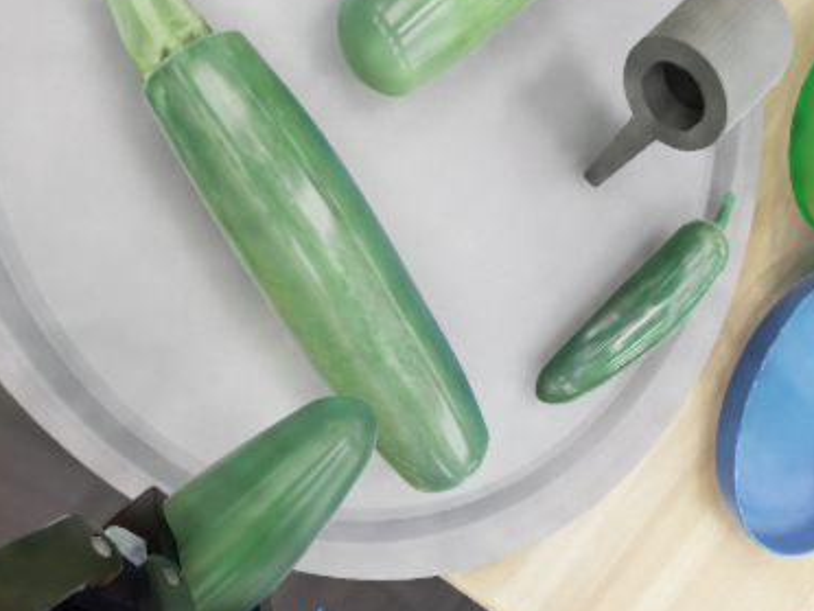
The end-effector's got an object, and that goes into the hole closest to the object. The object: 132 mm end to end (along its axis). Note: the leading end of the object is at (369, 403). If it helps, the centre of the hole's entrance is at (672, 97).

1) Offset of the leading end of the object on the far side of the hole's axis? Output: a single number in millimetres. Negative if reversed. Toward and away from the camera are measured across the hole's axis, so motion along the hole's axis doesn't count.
-10.0
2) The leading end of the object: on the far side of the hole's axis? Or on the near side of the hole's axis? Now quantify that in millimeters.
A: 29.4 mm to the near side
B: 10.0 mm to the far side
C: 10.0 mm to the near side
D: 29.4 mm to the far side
C
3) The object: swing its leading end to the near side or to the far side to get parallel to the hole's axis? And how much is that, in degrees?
Far side, 5 deg
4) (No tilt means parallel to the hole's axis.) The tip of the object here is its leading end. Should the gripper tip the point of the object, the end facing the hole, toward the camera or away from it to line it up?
Away from it
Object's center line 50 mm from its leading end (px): (234, 532)
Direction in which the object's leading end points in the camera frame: [0.72, -0.69, 0.06]
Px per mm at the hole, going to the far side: 2.3
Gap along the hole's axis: 139.4 mm
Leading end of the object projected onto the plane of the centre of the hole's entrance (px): (696, 87)
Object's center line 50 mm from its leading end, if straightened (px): (232, 535)
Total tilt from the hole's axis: 5 deg
